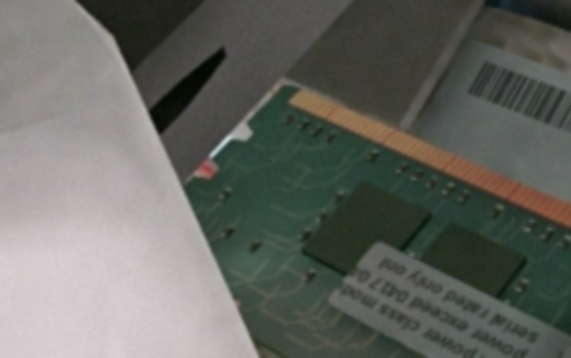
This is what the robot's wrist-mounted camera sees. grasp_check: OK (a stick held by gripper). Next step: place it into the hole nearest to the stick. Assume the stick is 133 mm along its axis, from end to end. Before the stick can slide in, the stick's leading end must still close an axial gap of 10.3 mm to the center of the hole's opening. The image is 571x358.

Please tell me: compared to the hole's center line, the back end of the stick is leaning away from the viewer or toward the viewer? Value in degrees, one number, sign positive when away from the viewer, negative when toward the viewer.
-4
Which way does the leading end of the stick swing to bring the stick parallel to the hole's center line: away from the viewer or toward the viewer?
toward
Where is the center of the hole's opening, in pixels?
[142, 135]
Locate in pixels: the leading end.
[204, 169]
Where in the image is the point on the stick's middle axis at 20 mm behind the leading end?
[334, 234]
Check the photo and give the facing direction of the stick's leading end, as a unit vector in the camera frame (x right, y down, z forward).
[-0.76, -0.30, 0.57]
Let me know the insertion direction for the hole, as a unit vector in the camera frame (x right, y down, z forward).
[-0.80, -0.31, 0.51]
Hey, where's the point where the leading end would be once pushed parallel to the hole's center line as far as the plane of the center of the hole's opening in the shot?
[141, 138]
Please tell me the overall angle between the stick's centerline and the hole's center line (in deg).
4
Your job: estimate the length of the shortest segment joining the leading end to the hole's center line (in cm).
0.04
